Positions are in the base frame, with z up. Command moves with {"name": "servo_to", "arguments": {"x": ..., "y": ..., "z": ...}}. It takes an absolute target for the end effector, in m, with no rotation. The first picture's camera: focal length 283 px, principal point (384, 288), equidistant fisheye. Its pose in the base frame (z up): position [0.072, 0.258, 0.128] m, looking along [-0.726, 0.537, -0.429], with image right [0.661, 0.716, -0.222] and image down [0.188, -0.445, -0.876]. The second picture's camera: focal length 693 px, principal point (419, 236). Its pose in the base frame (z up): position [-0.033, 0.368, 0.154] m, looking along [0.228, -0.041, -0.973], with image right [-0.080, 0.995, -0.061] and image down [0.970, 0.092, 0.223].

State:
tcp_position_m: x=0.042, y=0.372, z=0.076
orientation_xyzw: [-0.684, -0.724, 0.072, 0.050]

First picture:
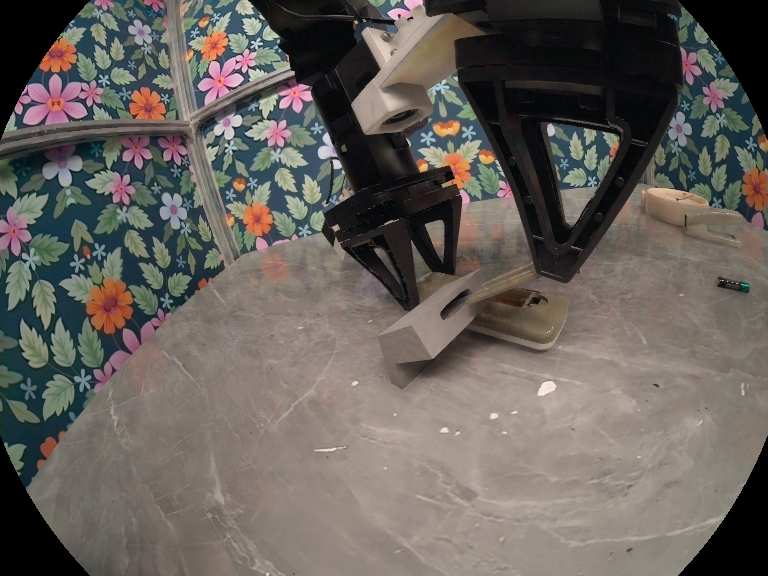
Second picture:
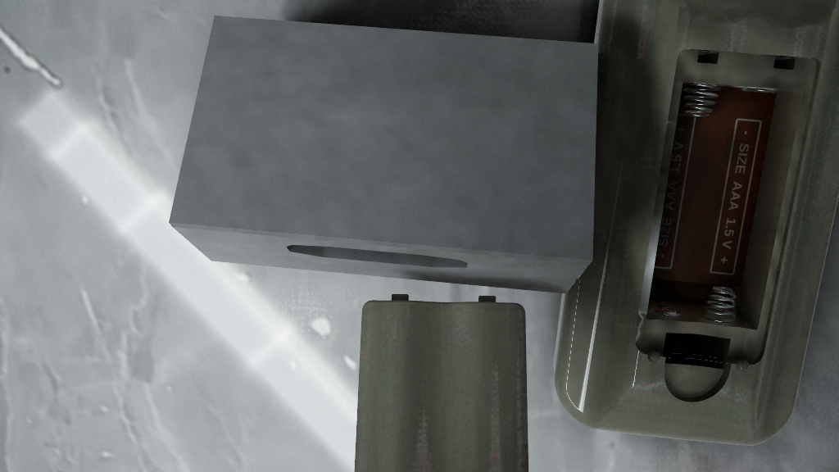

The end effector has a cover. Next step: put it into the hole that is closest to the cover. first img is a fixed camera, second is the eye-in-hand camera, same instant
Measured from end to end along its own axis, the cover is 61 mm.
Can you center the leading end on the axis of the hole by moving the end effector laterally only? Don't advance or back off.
{"name": "servo_to", "arguments": {"x": 0.041, "y": 0.361, "z": 0.077}}
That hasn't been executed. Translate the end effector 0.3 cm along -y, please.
{"name": "servo_to", "arguments": {"x": 0.042, "y": 0.369, "z": 0.076}}
